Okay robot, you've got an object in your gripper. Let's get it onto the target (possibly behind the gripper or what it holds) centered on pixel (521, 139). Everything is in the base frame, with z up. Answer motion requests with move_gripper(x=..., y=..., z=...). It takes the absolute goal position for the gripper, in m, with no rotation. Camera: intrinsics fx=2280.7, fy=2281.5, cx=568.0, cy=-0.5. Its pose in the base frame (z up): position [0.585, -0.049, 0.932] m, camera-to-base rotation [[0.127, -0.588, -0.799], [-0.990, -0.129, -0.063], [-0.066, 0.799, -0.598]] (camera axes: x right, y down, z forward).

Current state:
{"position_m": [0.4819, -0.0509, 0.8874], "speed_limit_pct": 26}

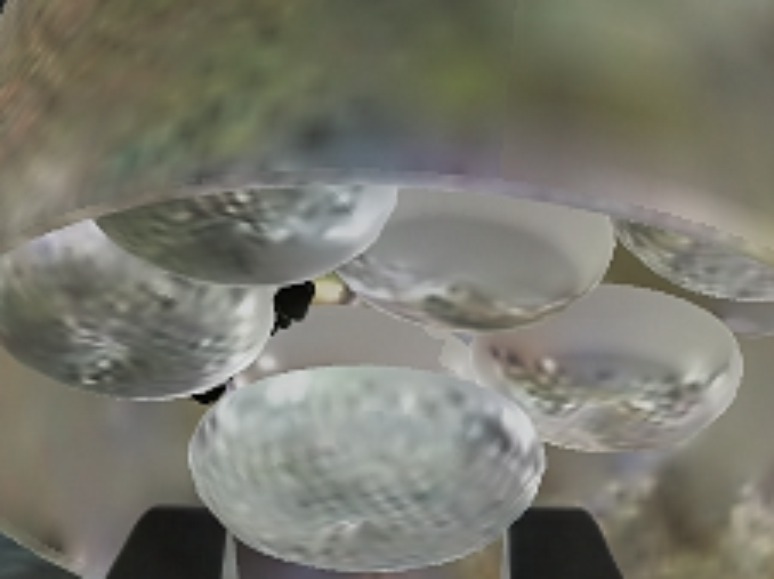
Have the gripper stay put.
move_gripper(x=0.4819, y=-0.0509, z=0.8874)
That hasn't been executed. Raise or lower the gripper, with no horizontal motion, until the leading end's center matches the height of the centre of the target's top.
move_gripper(x=0.4819, y=-0.0509, z=0.8736)
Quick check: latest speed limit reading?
26%
